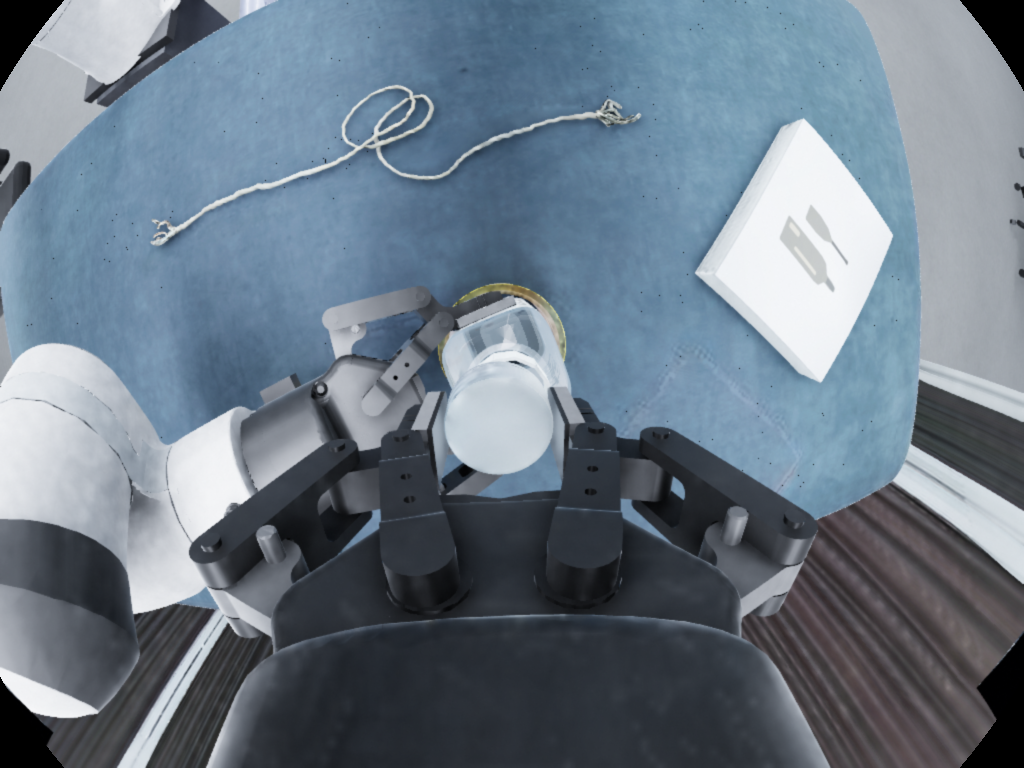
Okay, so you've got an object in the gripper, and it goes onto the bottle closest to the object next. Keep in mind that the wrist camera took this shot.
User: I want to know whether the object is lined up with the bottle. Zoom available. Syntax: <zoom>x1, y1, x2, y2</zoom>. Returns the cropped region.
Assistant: <zoom>410, 320, 590, 500</zoom>
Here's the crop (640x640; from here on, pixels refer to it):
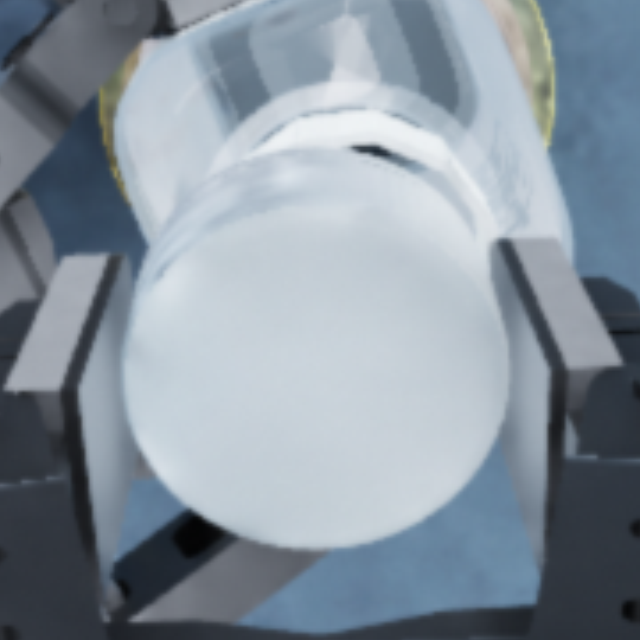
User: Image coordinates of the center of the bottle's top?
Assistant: x=353, y=280
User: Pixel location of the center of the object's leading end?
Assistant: x=314, y=319
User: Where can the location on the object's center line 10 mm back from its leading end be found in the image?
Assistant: x=314, y=355
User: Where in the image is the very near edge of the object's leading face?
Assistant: x=304, y=145
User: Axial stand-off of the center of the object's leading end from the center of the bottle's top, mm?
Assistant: 3 mm
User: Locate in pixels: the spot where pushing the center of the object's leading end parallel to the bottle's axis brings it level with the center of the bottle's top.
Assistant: x=314, y=310
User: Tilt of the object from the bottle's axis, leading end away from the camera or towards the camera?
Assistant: towards
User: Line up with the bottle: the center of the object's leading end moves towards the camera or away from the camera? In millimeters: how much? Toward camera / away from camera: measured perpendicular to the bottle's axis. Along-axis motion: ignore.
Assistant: 3 mm towards
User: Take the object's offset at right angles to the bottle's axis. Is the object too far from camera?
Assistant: Yes
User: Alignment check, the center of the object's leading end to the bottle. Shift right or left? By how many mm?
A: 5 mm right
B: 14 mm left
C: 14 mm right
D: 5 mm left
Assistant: A
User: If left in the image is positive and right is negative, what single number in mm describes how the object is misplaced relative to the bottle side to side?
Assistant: +5 mm
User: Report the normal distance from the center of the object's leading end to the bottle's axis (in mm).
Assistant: 6
